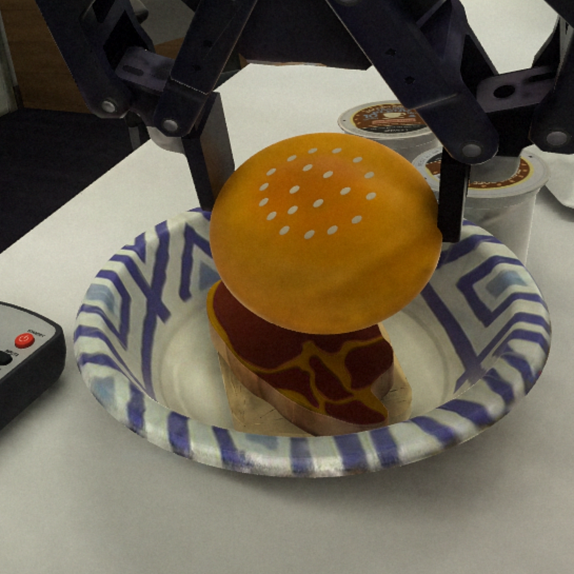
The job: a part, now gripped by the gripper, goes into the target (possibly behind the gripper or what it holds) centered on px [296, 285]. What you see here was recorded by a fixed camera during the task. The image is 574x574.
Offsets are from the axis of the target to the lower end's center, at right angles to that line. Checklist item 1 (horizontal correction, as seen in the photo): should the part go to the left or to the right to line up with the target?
Left

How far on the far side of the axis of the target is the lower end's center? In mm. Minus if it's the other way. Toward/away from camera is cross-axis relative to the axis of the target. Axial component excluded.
-1.0

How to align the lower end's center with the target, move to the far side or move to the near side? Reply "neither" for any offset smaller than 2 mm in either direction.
neither

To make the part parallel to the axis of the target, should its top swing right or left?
Right

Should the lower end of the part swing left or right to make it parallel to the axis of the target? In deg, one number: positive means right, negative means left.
-3

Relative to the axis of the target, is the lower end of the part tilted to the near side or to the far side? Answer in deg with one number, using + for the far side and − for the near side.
25

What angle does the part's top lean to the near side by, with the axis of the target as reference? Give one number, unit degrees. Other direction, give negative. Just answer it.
25
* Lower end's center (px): (322, 233)
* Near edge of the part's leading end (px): (333, 336)
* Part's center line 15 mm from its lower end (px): (318, 205)
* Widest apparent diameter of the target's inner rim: 414 px
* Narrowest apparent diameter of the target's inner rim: 240 px
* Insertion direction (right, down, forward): [0.14, 0.90, 0.42]
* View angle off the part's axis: 34°
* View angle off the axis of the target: 56°
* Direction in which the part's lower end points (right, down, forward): [0.23, 0.62, 0.75]
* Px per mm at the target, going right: 3.1
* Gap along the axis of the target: 20.0 mm
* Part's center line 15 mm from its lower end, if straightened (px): (319, 191)
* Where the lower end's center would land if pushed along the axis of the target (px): (325, 286)
